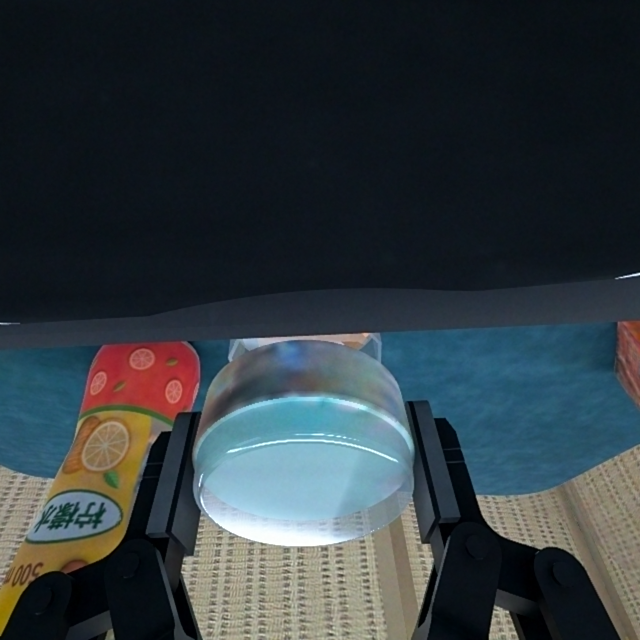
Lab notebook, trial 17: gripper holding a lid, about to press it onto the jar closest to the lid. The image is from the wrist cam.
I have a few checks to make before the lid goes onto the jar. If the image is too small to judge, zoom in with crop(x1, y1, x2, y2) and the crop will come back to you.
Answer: crop(80, 250, 460, 630)
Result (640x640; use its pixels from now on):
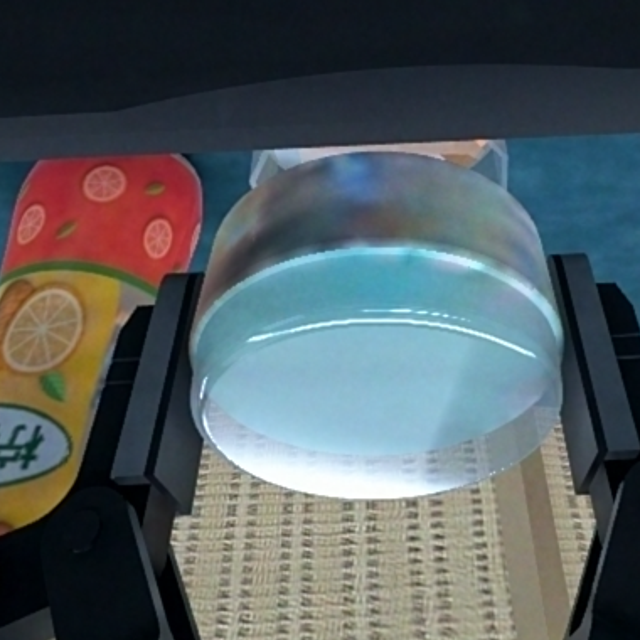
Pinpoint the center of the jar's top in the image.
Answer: (380, 190)
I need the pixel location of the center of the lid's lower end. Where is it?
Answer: (378, 272)
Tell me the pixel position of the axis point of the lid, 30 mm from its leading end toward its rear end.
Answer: (378, 412)
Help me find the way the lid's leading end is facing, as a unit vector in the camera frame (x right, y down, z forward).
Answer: [-0.03, -0.62, 0.79]
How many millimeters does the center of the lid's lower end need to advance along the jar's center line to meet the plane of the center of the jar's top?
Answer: 23.6 mm
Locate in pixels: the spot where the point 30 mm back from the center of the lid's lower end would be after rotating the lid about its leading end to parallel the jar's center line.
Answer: (380, 425)
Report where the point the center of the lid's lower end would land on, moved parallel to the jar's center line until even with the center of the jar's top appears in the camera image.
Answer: (377, 180)
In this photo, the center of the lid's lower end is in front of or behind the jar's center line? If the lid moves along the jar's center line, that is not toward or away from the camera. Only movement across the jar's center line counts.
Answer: in front
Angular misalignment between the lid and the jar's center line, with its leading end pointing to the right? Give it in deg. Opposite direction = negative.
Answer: 1
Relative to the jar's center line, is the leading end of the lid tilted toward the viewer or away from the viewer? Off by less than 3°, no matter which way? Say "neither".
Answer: away
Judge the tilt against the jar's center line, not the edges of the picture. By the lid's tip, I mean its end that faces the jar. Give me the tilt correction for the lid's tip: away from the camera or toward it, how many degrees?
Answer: Toward the camera, 11°
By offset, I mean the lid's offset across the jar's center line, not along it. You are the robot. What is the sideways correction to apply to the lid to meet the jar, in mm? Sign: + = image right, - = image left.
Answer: +0.8 mm
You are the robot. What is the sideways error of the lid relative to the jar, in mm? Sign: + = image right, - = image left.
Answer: -0.8 mm
